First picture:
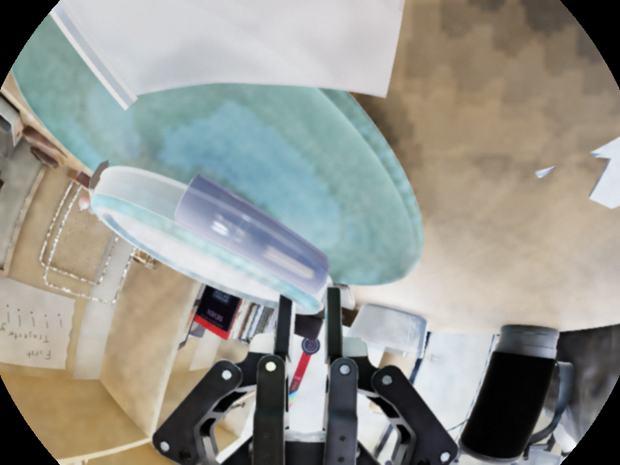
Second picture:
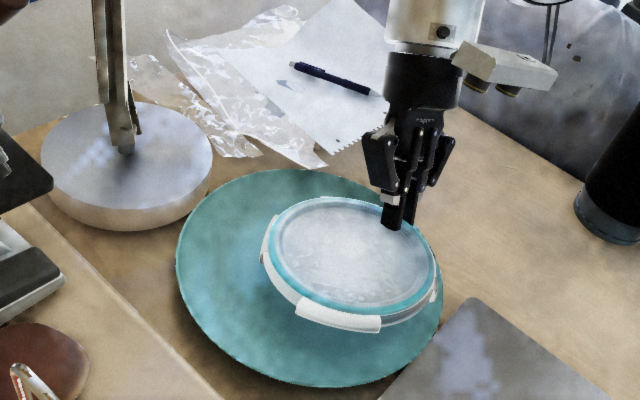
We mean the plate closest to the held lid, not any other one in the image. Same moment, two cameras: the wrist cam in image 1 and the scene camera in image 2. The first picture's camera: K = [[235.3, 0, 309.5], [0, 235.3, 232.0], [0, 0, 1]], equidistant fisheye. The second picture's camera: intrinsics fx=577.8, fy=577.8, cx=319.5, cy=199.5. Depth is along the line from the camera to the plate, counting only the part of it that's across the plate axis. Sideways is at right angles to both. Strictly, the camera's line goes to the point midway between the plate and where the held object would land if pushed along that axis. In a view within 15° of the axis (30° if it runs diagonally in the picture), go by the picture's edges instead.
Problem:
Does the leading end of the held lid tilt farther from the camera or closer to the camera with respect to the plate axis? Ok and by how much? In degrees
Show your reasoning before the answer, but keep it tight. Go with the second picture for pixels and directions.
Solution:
If it were straight, the held lid would be seen about 41° from end-on
It's seen about 48° from end-on
Its tail end leans 48 - 41 = 7° farther from the camera, so its leading end points closer to the camera
Answer: 7 degrees closer
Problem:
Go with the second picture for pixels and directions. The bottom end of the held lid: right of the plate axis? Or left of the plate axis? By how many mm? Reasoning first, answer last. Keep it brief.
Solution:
Leading end at [347, 264], plate at [315, 261]
Gap along the axis ≈ 12.2 mm
Pushed straight in, it lands at [344, 271]
Its miss has a component of 30.7 px right
Scale that way ≈ 1.01 px/mm
Offset = 30.7 / 1.01 = 30.4 mm
Answer: 30.4 mm right
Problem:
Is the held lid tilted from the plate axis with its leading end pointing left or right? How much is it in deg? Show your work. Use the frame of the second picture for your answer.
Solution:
Leading end at [347, 264]
20 mm back along its center line: [351, 248]
If it were straight, that would be at [352, 251]
The difference has a component of 1.3 px left
At about 1.06 px/mm, that's 1.3 / 1.06 = 1.2 mm
Its tail end leans asin(1.2 / 20) = 3° that way, so its leading end points right
Answer: 3 degrees right
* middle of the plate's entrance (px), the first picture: [180, 204]
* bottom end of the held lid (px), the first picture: [209, 243]
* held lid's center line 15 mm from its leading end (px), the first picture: [200, 263]
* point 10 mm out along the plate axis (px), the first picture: [173, 218]
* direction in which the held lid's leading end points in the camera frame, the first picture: [0.28, -0.86, 0.42]
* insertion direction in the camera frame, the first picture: [0.35, -0.89, 0.29]
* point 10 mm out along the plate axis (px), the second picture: [317, 255]
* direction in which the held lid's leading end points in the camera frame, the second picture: [-0.17, 0.79, 0.59]
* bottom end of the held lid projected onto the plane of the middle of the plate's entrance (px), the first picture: [217, 226]
